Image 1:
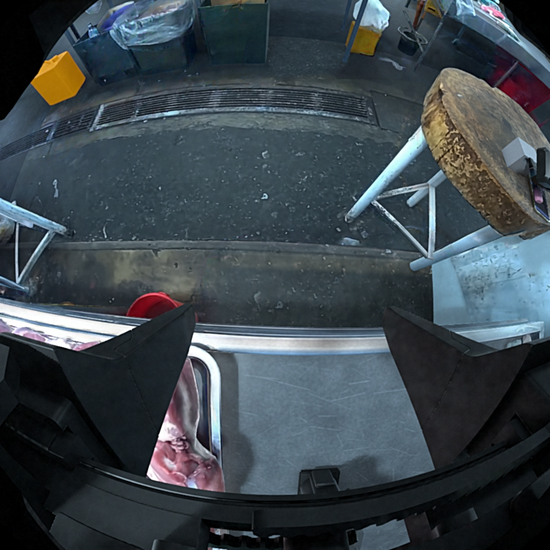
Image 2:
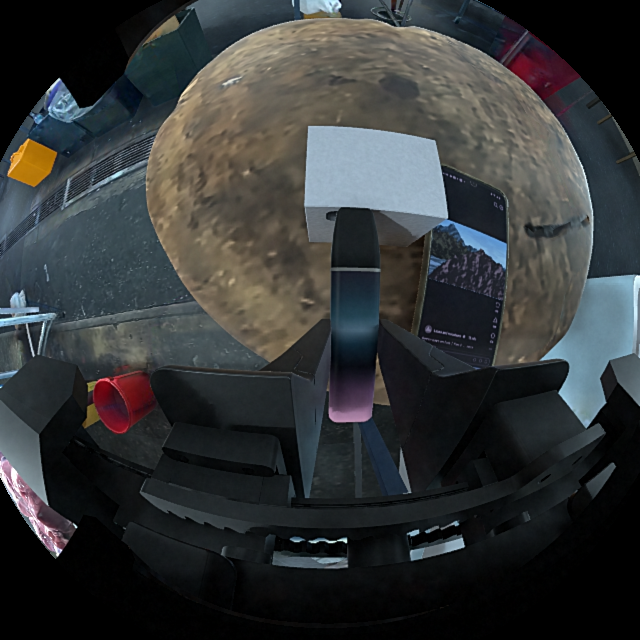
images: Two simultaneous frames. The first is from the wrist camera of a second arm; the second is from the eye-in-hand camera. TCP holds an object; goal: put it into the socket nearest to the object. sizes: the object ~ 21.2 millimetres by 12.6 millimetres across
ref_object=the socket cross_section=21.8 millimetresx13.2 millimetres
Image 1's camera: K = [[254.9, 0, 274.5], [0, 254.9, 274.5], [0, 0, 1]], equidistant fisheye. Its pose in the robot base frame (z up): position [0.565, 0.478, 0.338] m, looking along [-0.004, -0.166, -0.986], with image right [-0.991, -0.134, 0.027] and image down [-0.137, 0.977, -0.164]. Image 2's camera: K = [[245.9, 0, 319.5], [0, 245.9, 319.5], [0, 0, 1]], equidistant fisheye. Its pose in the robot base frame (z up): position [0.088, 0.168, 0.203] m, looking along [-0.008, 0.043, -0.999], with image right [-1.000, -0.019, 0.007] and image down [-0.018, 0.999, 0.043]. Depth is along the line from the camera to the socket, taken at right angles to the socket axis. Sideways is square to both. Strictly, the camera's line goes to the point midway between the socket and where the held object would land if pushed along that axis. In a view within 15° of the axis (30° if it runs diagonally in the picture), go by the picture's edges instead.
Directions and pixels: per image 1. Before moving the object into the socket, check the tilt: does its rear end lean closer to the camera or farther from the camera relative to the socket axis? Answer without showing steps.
farther
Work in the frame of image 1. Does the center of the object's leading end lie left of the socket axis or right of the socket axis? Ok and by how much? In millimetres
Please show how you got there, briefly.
Leading end at (530, 158), socket at (526, 160)
Gap along the axis ≈ 0.8 mm
Pushed straight in, it lands at (530, 158)
Its miss has a component of 4.6 px right
Scale that way ≈ 0.39 px/mm
Offset = 4.6 / 0.39 = 11.8 mm
Answer: right, 11.8 mm
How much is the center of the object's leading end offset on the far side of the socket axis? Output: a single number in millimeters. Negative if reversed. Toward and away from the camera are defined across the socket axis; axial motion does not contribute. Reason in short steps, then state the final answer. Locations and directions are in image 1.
Image 1: leading end at (530, 158), socket at (526, 160)
Image 2: leading end at (354, 208), socket at (348, 216)
Let g be the gap along the axis, d the offset away from image 1's camera, and s the offset to the right in image 1
s ≈ 11.7 mm
In image 1 it looks -1.6 mm out along the axis: 0.84 g + 0.54 d - 0.01 s = -1.6
In image 2 it looks 2.9 mm across the axis (right is positive): 0.84 d + 0.55 s = 2.9
Solving: g = 0.9 mm, d = -4.2 mm
Answer: -4.2
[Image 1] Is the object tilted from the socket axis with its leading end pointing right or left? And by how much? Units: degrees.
right, 6°
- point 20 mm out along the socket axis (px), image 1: (529, 168)
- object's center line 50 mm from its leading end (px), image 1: (535, 179)
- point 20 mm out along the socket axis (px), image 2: (348, 256)
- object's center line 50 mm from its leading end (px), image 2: (354, 321)
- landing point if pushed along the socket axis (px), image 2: (354, 207)
